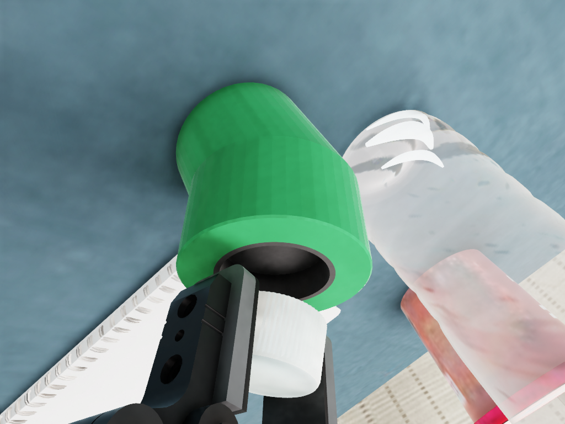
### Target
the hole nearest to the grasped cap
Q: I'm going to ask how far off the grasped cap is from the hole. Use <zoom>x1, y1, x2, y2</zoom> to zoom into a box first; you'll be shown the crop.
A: <zoom>120, 194, 350, 424</zoom>
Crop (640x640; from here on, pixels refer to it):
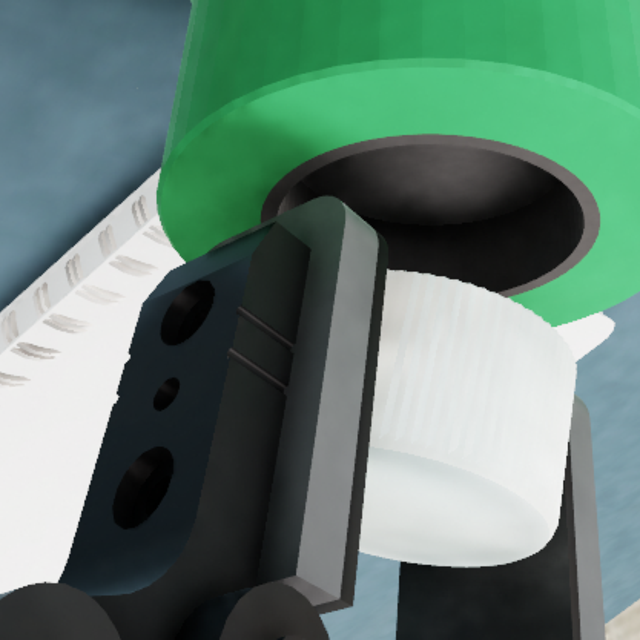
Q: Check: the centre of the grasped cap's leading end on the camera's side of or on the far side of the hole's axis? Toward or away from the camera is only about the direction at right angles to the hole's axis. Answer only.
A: Far side
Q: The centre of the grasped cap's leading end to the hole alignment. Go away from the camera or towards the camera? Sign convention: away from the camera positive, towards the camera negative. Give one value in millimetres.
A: -3.4
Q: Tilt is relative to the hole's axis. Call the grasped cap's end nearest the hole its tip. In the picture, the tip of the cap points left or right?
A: right
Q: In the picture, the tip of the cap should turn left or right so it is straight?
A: left
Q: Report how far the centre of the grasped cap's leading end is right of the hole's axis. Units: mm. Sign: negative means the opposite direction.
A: -0.5
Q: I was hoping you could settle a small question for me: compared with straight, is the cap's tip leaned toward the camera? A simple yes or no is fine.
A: No
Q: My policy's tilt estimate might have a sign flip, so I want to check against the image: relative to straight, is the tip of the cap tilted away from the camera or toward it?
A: The tip is tilted away from the camera.
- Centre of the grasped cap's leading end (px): [425, 347]
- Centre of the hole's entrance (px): [430, 230]
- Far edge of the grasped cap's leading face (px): [424, 408]
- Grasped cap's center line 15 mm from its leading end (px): [398, 484]
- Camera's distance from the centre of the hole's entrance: 12.6 cm
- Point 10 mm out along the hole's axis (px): [430, 312]
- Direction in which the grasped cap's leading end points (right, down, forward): [0.17, -0.74, 0.65]
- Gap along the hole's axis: 12.5 mm
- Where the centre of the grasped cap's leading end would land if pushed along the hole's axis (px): [426, 245]
